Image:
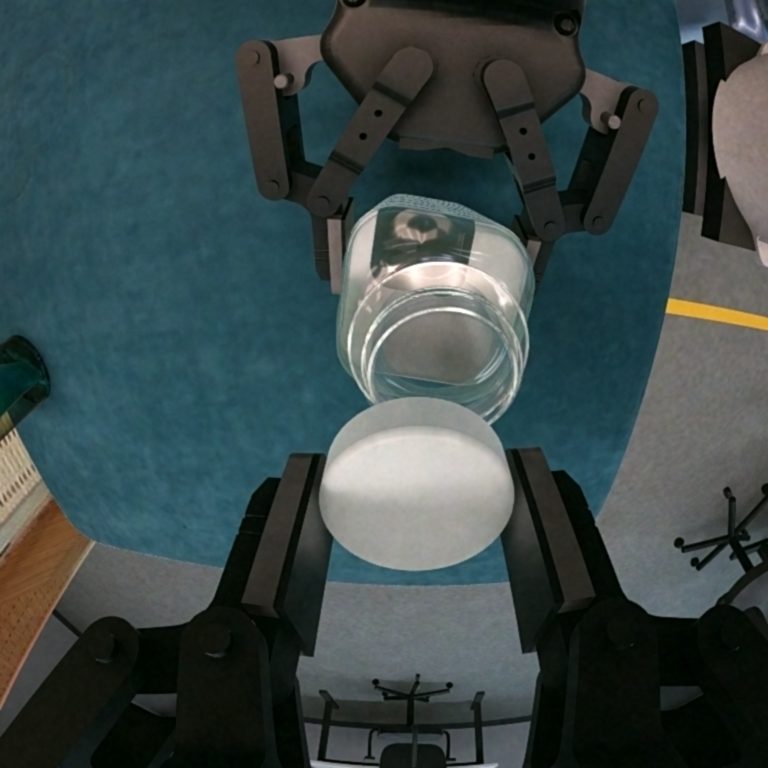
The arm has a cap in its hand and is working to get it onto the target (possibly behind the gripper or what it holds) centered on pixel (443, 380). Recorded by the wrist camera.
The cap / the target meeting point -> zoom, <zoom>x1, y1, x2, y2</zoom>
<zoom>220, 270, 580, 630</zoom>
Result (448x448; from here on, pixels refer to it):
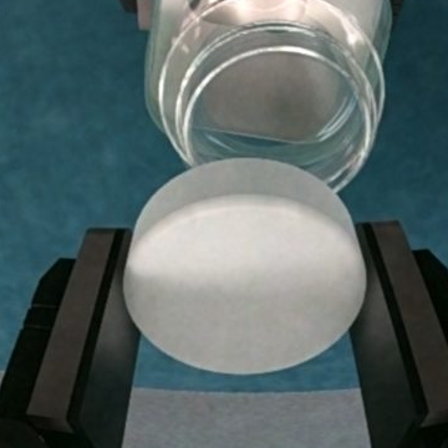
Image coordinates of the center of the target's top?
[278, 137]
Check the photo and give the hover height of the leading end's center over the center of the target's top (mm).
8.7 mm
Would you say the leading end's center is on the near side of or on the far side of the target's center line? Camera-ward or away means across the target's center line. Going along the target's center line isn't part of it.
far side
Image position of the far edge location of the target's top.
[281, 214]
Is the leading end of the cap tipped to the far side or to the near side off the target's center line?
far side
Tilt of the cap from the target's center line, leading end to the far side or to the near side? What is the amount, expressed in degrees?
far side, 4 degrees
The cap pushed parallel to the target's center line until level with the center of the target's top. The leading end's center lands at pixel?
[243, 225]
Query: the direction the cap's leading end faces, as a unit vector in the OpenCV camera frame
[0.05, -0.43, 0.90]
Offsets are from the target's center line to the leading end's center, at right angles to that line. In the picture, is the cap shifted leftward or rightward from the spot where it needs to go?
It's shifted leftward.
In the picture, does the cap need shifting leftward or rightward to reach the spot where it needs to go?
It needs shifting rightward.
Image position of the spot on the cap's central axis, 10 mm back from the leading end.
[245, 296]
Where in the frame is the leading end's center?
[244, 256]
